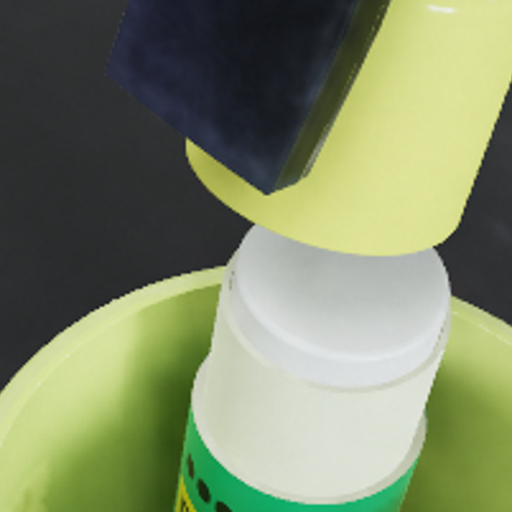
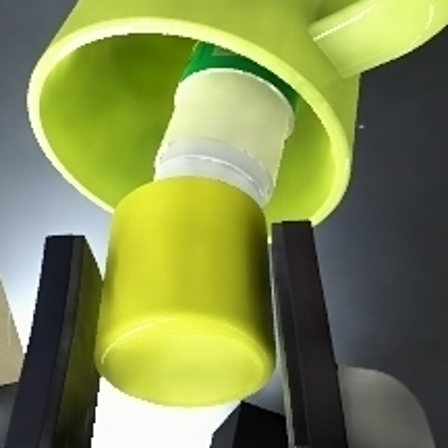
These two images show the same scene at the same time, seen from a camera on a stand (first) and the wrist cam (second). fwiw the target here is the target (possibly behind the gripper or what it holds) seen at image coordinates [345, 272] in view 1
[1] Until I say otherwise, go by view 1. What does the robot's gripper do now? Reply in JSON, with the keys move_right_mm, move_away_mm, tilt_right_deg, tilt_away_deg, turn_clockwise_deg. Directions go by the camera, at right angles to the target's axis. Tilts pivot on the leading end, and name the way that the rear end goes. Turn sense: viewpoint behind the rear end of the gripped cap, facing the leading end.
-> {"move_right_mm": 4.6, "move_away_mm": -2.1, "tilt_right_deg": -4, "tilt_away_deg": -14, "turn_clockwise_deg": 0}
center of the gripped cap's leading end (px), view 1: (325, 174)
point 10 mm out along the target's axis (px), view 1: (360, 211)
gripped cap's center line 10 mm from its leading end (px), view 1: (350, 94)
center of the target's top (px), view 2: (207, 195)
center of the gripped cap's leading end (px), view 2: (189, 228)
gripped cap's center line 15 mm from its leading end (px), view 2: (187, 294)
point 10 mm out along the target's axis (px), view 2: (196, 234)
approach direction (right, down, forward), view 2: [0.25, -0.69, 0.68]
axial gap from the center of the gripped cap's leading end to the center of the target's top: 12.2 mm
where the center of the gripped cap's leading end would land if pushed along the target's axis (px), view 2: (204, 181)
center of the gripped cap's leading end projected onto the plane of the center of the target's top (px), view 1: (308, 250)
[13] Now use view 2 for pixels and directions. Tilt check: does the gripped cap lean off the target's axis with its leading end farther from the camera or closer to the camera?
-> farther
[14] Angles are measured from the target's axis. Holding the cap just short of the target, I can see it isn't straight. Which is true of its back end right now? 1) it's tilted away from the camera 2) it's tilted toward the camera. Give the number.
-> 2
